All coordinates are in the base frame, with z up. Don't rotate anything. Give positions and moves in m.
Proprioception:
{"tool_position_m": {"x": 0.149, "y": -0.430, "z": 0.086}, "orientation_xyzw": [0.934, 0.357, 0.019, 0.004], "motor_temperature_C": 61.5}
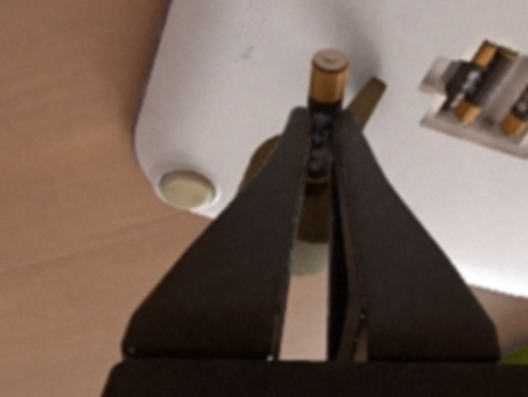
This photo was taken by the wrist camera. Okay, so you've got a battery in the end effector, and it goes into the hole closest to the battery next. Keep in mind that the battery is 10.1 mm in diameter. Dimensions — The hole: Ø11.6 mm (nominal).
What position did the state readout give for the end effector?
{"x": 0.149, "y": -0.430, "z": 0.086}

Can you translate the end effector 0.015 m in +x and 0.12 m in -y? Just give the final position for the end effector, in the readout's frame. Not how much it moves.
{"x": 0.164, "y": -0.550, "z": 0.086}
